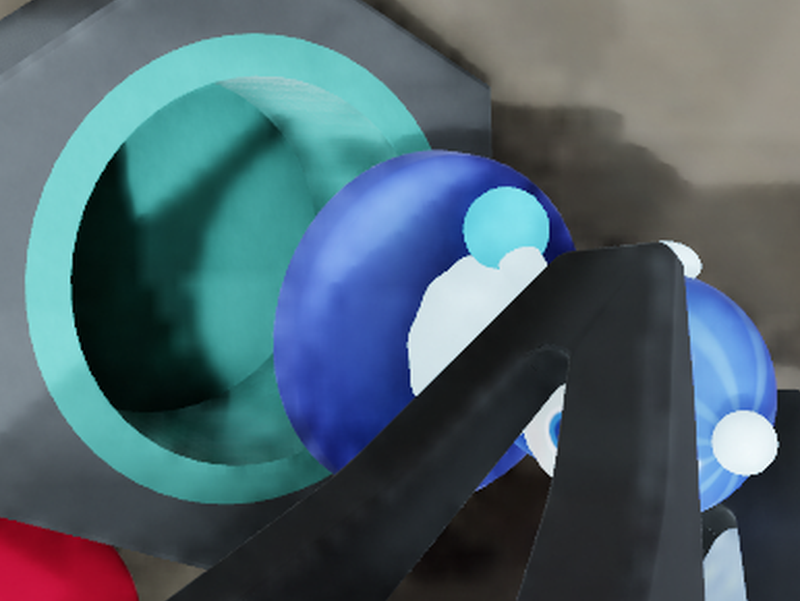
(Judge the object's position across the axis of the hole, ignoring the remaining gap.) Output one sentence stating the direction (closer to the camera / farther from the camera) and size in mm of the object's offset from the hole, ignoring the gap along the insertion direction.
The object is 23 mm farther from the camera.
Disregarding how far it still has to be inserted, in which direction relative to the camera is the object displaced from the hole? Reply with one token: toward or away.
away
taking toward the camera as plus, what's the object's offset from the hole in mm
-23 mm
